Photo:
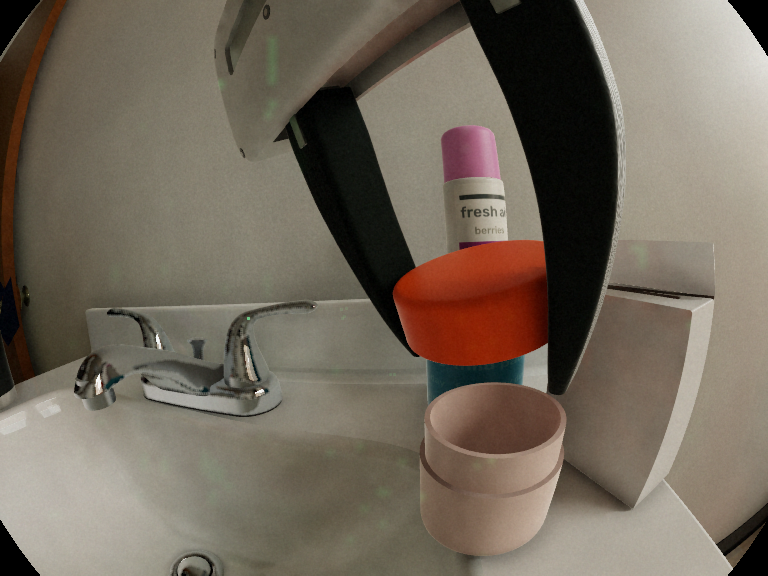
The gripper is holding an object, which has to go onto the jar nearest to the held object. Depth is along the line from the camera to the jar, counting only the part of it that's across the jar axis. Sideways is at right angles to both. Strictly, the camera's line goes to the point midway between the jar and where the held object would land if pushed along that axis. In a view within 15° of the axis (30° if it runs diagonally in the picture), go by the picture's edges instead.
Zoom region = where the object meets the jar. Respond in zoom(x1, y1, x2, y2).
zoom(350, 220, 630, 500)
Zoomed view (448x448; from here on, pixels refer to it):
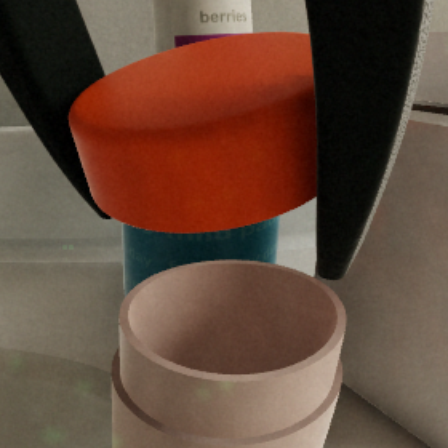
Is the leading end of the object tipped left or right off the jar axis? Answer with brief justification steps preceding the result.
Leading end at [221, 153]
10 mm back along its center line: [212, 108]
If it were straight, that would be at [220, 104]
The difference has a component of 8.4 px left
At about 5.0 px/mm, that's 8.4 / 5.0 = 1.7 mm
Its tail end leans asin(1.7 / 10) = 10° that way, so its leading end points right
Final answer: Right
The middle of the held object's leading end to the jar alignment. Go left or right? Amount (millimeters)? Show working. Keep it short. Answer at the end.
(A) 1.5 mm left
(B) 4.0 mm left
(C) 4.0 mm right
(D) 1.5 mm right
Leading end at [221, 153], jar at [233, 309]
Gap along the axis ≈ 34.6 mm
Pushed straight on, it lands at [216, 303]
Its miss has a component of 17.8 px left
Scale that way ≈ 4.45 px/mm
Offset = 17.8 / 4.45 = 4.0 mm
Final answer: C
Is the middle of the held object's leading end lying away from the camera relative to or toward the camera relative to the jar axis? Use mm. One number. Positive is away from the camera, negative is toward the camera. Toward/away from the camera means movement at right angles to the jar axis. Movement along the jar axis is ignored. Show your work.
Leading end at [221, 153], jar at [233, 309]
Gap along the axis ≈ 34.6 mm
Pushed straight on, it lands at [216, 303]
Its miss has a component of 5.6 px away from the camera
Scale that way ≈ 2.29 px/mm
Offset = 5.6 / 2.29 = 2.4 mm
Final answer: +2.4
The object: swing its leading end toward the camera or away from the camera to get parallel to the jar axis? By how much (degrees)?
13 deg toward
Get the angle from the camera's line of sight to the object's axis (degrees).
64
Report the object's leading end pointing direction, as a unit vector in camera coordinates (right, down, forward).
[0.30, 0.92, 0.27]
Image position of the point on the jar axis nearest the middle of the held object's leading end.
[240, 156]
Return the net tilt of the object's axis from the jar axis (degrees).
16
